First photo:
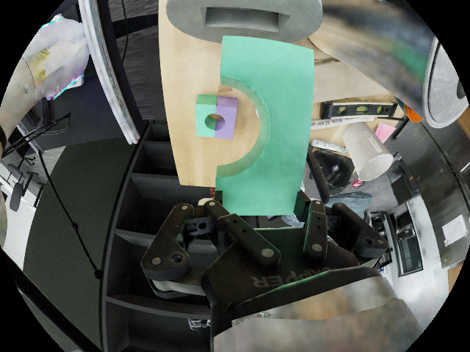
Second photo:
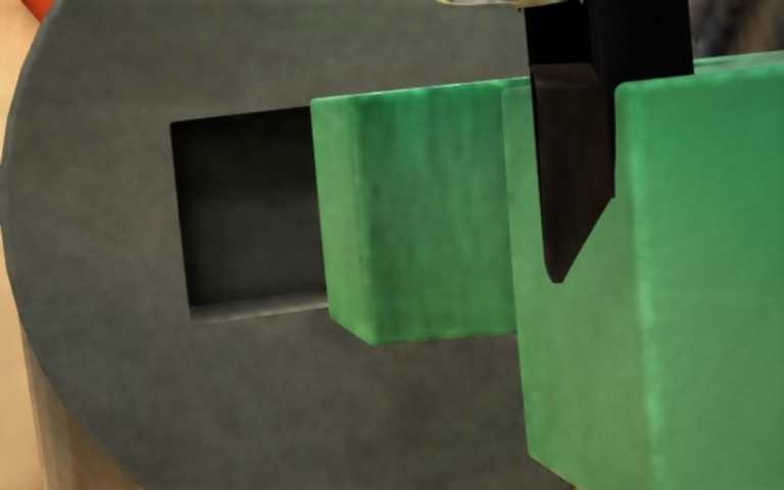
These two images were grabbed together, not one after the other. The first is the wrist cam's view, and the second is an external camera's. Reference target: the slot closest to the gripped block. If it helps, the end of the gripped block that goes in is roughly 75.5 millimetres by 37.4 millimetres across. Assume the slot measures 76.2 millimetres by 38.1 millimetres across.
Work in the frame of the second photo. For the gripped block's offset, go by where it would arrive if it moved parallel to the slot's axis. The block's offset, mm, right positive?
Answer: 19.8 mm
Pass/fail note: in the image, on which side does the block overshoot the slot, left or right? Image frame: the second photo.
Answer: Right
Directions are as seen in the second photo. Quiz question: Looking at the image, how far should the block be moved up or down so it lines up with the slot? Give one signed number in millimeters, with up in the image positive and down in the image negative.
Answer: -4.0 mm
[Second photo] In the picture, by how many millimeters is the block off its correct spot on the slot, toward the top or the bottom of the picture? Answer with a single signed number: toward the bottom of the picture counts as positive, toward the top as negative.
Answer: -4.0 mm
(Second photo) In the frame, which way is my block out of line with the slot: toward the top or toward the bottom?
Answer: top
